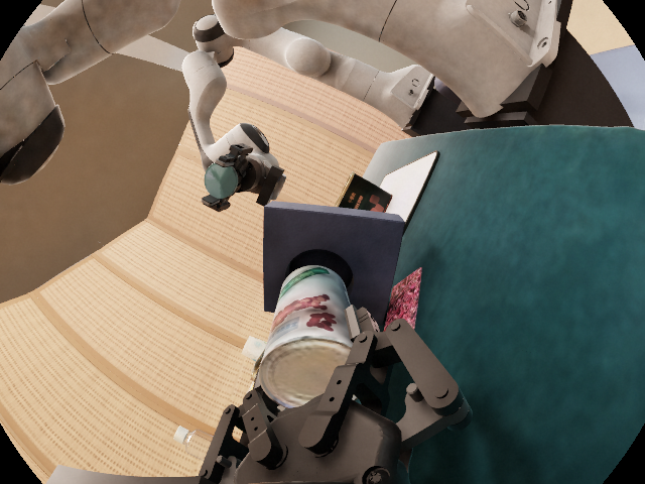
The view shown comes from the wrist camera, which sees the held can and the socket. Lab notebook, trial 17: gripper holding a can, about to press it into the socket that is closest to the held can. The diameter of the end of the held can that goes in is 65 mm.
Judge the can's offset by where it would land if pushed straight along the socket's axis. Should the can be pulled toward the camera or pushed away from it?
pulled
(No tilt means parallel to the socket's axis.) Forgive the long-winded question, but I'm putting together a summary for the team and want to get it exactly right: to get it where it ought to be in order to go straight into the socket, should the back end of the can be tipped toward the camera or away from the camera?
Away
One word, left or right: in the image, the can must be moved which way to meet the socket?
right
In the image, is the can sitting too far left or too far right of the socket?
Left
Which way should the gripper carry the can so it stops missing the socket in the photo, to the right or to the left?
It should carry it to the right.
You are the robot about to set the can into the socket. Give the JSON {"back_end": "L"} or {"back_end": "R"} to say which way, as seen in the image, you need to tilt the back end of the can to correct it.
{"back_end": "L"}
